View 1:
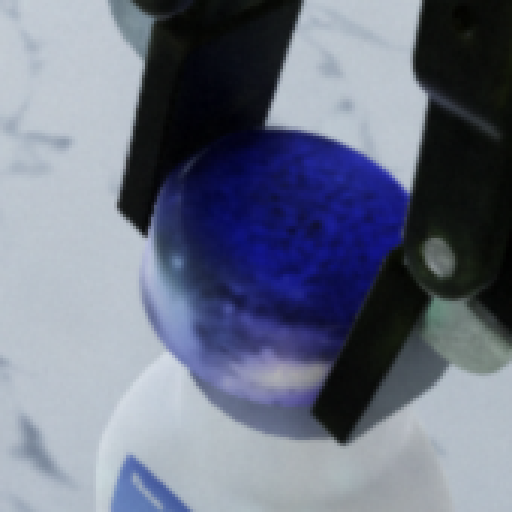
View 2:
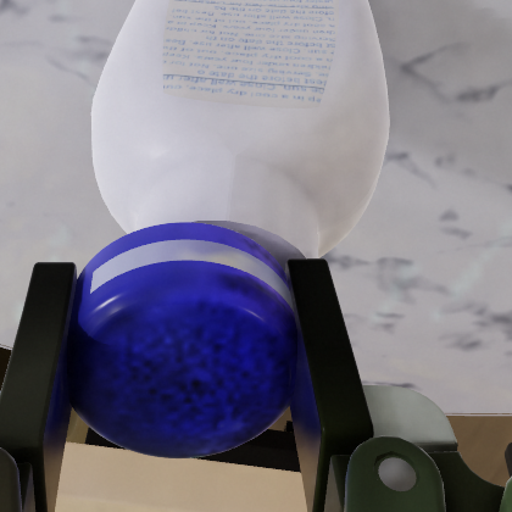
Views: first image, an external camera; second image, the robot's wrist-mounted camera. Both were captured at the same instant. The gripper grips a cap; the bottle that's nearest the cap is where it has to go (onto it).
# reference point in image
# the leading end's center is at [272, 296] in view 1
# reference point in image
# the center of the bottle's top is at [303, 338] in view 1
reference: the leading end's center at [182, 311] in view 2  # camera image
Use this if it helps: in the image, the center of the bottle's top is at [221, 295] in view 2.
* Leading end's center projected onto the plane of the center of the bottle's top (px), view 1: [270, 313]
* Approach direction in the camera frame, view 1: [0.00, 0.50, 0.87]
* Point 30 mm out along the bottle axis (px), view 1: [324, 194]
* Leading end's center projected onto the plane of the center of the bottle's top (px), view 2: [184, 293]
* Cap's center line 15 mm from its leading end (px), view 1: [297, 228]
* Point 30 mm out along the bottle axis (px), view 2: [206, 450]

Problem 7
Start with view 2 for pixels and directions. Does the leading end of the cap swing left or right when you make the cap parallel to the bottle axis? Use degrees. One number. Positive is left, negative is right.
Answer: -6

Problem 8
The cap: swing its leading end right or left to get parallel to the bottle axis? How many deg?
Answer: Right, 6°
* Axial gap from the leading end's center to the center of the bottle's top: 4.0 mm
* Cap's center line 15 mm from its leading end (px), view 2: [182, 377]

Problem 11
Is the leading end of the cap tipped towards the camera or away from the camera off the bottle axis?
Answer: Away

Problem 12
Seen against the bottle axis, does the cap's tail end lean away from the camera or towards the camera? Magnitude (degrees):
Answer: Towards, 7°
